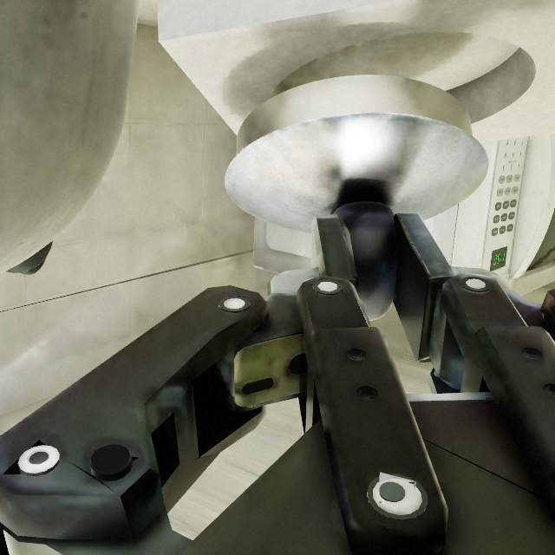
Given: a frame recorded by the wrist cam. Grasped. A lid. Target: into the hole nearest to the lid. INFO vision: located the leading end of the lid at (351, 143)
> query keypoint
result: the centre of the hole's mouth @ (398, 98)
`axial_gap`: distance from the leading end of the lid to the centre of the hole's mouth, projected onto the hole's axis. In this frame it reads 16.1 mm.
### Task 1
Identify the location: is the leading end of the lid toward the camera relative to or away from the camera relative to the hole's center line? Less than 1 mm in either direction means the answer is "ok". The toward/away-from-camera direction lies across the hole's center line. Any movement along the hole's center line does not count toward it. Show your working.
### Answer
Leading end at (351, 143), hole at (398, 98)
Gap along the axis ≈ 16.1 mm
Pushed straight in, it lands at (347, 91)
Its miss has a component of 13.0 px toward the camera
Scale that way ≈ 1.33 px/mm
Offset = 13.0 / 1.33 = 9.8 mm
Final answer: toward
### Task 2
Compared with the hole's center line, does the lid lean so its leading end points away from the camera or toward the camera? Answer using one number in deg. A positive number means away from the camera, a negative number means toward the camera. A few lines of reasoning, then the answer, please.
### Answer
Leading end at (351, 143)
30 mm back along its center line: (357, 239)
If it were straight, that would be at (359, 244)
The difference has a component of 3.4 px toward the camera
At about 0.67 px/mm, that's 3.4 / 0.67 = 5.1 mm
Its rear end leans asin(5.1 / 30) = 10° that way, so its leading end points away from the camera
Final answer: +10
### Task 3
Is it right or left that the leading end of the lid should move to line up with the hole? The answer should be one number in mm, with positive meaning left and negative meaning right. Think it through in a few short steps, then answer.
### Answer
Leading end at (351, 143), hole at (398, 98)
Gap along the axis ≈ 16.1 mm
Pushed straight in, it lands at (347, 91)
Its miss has a component of 49.7 px left
Scale that way ≈ 3.36 px/mm
Offset = 49.7 / 3.36 = 14.8 mm
Final answer: -14.8
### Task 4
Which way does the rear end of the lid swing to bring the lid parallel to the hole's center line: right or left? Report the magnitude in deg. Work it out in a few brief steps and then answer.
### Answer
Leading end at (351, 143)
30 mm back along its center line: (357, 239)
If it were straight, that would be at (359, 244)
The difference has a component of 1.0 px left
At about 3.56 px/mm, that's 1.0 / 3.56 = 0.3 mm
Its rear end leans asin(0.3 / 30) = 1° that way, so its leading end points right
Final answer: right, 1 degree
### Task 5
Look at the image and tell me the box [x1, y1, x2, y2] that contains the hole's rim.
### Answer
[269, 31, 535, 143]
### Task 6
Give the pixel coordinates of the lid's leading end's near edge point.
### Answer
(341, 76)
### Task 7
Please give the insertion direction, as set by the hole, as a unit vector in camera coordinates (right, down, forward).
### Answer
[-0.06, -0.99, 0.14]
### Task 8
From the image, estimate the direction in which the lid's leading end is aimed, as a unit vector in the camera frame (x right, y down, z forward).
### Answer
[-0.02, -0.95, 0.30]
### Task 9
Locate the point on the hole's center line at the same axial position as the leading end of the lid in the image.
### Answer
(402, 148)
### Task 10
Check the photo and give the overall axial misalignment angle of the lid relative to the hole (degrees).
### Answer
10 degrees
